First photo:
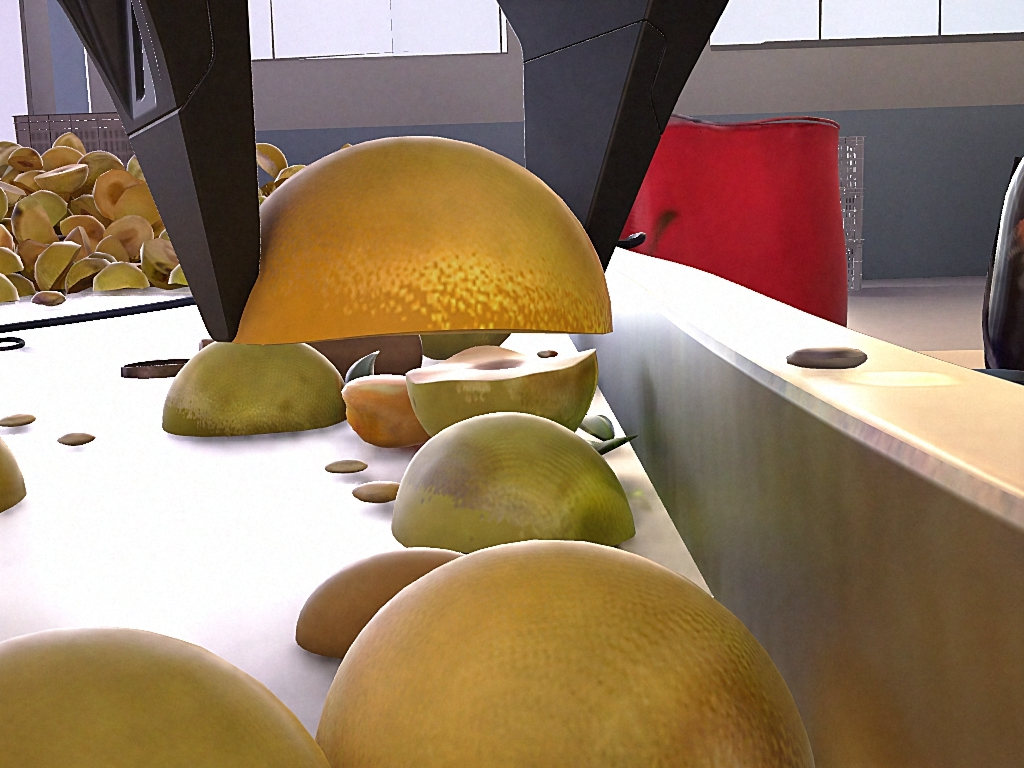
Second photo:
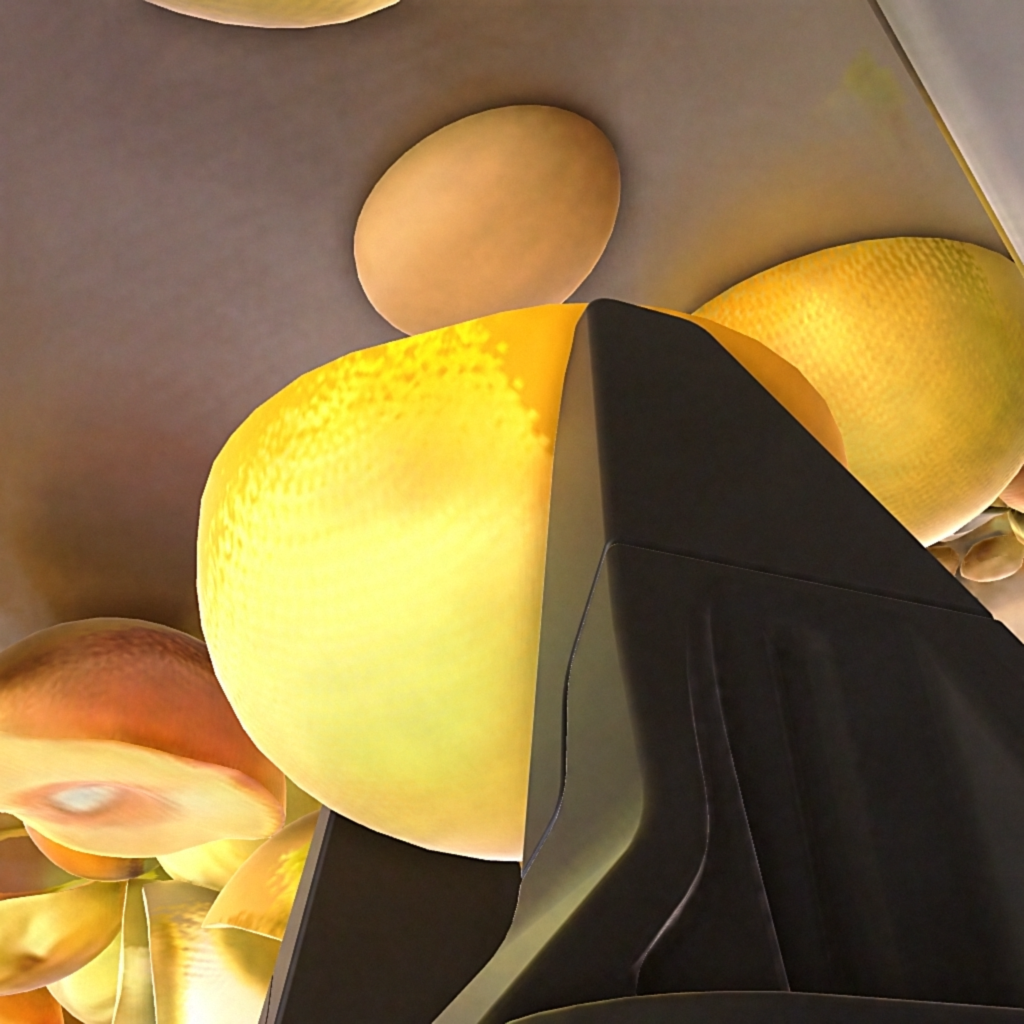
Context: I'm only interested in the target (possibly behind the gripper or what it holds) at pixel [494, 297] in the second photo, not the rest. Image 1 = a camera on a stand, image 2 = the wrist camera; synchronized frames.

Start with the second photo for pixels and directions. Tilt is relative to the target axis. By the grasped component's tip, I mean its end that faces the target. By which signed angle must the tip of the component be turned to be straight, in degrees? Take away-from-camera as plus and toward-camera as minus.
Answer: -4°
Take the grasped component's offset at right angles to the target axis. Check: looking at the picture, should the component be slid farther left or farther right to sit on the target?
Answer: Farther left
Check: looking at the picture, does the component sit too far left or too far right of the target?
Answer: Too far right
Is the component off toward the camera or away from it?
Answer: toward
